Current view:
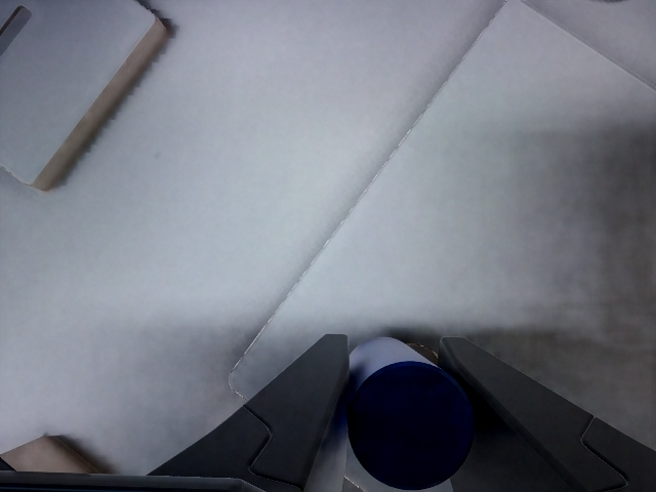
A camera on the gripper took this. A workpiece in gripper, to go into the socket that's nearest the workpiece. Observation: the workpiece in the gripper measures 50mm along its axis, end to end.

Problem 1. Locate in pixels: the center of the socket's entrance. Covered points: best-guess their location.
(409, 384)
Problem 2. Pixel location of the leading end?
(382, 376)
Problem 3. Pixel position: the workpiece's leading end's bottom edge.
(383, 415)
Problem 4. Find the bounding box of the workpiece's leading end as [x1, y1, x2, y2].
[343, 336, 421, 415]
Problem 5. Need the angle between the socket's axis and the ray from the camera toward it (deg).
8.8
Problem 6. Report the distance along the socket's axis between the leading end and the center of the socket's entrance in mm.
Unclear from nearly end-on: roughly 0 to 6 mm. A side view would settle it.
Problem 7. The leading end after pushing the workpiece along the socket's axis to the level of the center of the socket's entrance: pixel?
(382, 374)
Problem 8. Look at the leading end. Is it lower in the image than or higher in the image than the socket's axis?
Higher
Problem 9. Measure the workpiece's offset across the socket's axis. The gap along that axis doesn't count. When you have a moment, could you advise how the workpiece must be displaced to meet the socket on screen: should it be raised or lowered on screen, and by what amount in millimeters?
Lowered, 2 mm
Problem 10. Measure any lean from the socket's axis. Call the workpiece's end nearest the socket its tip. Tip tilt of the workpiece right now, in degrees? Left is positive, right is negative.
+2.5°
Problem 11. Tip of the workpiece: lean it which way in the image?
Right
